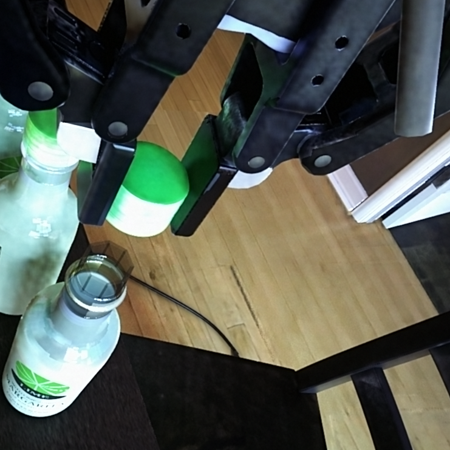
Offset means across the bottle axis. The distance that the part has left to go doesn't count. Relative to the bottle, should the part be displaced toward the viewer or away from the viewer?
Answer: Toward the viewer
